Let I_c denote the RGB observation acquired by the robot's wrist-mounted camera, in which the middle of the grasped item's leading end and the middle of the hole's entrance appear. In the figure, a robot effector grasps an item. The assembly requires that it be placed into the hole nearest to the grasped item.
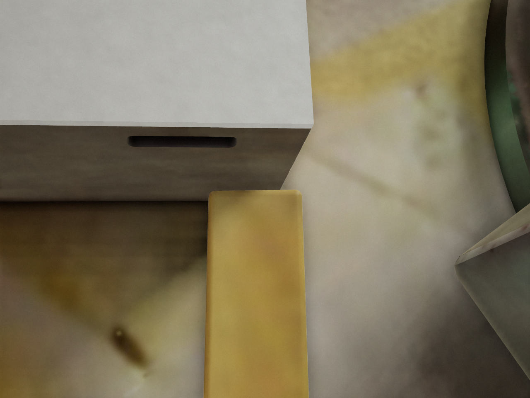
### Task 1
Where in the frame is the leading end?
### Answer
[255, 190]
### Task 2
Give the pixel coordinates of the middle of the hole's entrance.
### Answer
[182, 141]
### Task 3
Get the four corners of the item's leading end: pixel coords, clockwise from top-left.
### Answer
[208, 187], [302, 188], [299, 193], [208, 192]
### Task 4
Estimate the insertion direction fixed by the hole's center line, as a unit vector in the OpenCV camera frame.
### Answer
[-0.04, -0.96, 0.27]
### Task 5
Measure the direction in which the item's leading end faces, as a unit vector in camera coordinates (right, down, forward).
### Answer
[-0.01, -0.98, 0.22]
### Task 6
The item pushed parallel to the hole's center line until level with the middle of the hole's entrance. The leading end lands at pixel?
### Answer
[253, 155]
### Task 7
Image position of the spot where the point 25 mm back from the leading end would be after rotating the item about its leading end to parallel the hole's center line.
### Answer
[261, 369]
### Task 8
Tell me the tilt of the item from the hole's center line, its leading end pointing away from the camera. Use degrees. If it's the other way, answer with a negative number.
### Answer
-3
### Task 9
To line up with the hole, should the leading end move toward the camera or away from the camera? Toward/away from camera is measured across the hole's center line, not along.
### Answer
Toward
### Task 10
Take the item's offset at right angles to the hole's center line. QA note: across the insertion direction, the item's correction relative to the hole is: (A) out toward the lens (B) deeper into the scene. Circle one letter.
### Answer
A
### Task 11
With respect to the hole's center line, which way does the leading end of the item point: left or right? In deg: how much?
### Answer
Right, 2 deg
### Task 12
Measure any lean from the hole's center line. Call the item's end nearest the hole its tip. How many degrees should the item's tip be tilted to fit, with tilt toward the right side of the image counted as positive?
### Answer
-2°
